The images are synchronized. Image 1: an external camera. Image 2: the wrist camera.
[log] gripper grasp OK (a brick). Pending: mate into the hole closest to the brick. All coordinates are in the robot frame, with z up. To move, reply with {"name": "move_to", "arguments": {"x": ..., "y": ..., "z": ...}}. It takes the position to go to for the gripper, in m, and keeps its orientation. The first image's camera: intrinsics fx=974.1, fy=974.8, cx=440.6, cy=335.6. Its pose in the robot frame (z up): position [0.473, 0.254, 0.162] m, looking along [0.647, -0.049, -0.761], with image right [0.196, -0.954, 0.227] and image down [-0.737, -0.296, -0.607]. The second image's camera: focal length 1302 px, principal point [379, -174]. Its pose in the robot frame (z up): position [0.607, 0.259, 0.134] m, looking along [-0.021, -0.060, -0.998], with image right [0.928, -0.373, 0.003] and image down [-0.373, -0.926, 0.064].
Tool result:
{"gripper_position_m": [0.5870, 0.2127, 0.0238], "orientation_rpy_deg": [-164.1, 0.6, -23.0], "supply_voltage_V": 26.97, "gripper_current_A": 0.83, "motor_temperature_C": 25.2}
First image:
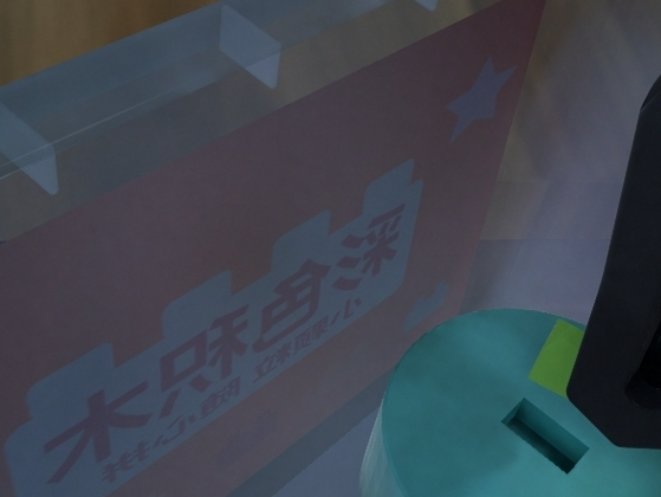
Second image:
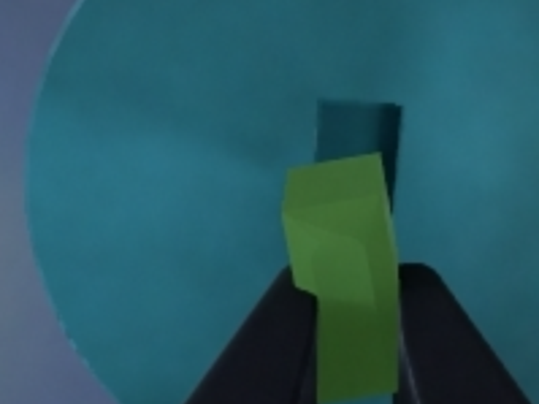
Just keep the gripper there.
{"name": "move_to", "arguments": {"x": 0.5870, "y": 0.2127, "z": 0.0238}}

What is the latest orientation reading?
[-164.1, 0.6, -23.0]

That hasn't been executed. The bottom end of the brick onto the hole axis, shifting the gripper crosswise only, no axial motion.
{"name": "move_to", "arguments": {"x": 0.5869, "y": 0.2124, "z": 0.0238}}
